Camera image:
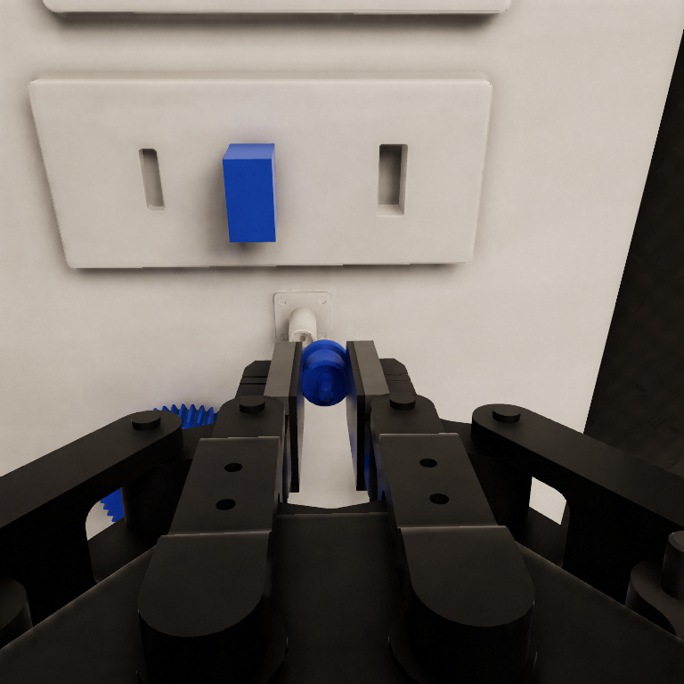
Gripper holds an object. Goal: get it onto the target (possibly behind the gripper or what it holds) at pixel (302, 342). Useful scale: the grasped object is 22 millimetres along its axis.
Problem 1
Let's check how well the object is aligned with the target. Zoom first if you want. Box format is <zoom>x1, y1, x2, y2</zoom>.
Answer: <zoom>230, 280, 410, 460</zoom>
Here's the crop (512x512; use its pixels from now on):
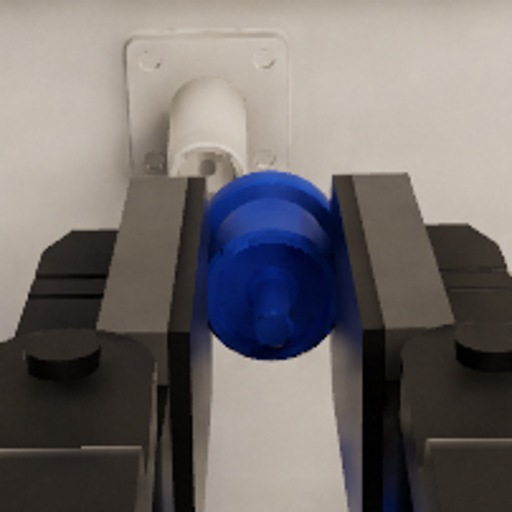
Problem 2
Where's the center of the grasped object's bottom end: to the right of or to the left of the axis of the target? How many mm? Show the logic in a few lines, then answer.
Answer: Leading end at (269, 236), target at (207, 178)
Gap along the axis ≈ 15.8 mm
Pushed straight on, it lands at (265, 155)
Its miss has a component of 58.9 px right
Scale that way ≈ 9.72 px/mm
Offset = 58.9 / 9.72 = 6.1 mm
=> Right, 6.1 mm
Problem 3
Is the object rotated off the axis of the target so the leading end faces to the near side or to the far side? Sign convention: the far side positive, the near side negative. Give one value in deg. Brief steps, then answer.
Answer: If it were straight, the object would be seen about 32° from end-on
It's seen about 21° from end-on
Its tail end leans 32 - 21 = 11° to the near side, so its leading end points to the far side
=> 11
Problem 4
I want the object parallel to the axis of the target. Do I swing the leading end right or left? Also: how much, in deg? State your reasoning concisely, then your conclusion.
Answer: Leading end at (269, 236)
20 mm back along its center line: (272, 323)
If it were straight, that would be at (274, 360)
The difference has a component of 2.1 px left
At about 11.77 px/mm, that's 2.1 / 11.77 = 0.2 mm
Its tail end leans asin(0.2 / 20) = 1° that way, so its leading end points right
=> Left, 1°
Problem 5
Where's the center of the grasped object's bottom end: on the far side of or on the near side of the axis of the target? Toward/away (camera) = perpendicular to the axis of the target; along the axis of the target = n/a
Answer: Near side
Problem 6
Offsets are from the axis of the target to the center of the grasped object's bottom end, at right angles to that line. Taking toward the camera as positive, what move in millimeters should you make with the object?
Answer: -2.6 mm
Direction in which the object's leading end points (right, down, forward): [-0.04, -0.33, 0.94]
